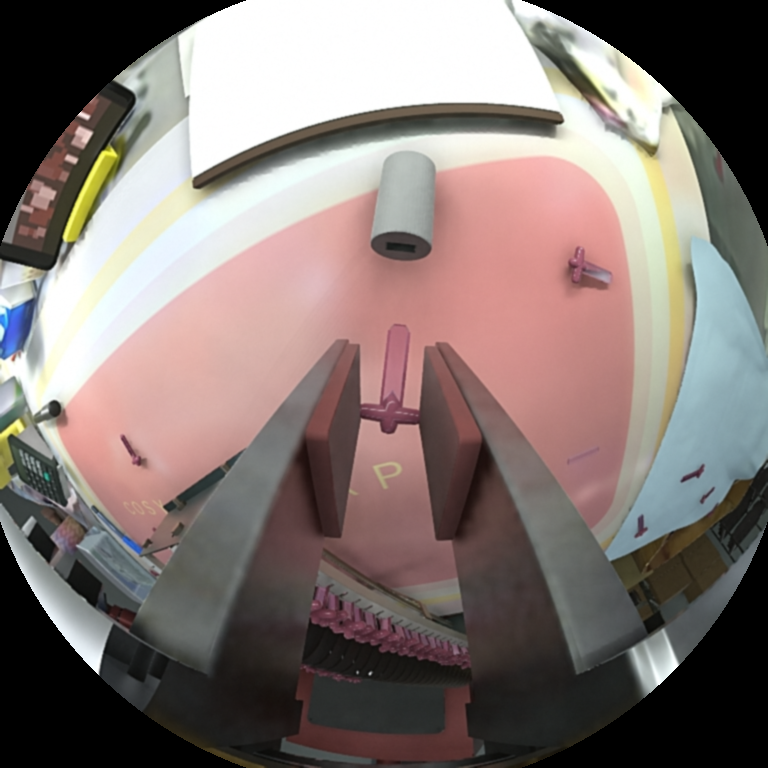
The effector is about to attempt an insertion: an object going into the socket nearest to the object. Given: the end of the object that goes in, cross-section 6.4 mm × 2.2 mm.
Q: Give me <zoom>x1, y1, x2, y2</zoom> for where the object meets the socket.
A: <zoom>280, 150, 580, 450</zoom>
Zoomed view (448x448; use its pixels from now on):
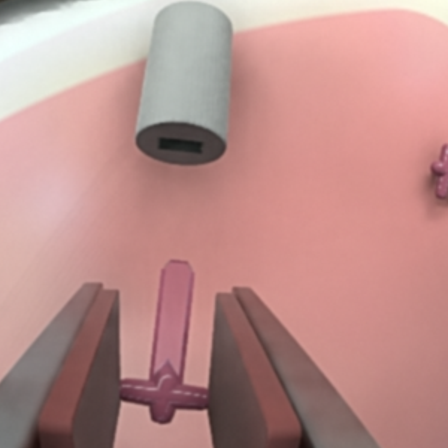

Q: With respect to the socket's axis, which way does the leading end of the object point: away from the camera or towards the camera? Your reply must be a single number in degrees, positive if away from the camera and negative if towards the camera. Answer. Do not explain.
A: -1

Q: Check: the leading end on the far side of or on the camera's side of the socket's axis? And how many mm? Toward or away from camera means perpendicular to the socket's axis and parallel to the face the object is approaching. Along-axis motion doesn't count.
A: camera's side, 4 mm

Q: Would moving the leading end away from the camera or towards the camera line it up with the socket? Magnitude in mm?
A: away, 4 mm

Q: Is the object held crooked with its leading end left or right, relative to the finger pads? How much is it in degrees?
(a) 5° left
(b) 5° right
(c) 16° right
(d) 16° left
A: b
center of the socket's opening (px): (180, 145)
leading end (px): (178, 261)
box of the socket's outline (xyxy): [158, 137, 203, 153]
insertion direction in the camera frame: [0.11, -0.99, 0.02]
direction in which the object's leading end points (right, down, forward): [0.11, -0.99, 0.01]
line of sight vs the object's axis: 77°
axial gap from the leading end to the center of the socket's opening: 28 mm
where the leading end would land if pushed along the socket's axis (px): (191, 136)
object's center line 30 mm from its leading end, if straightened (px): (161, 418)
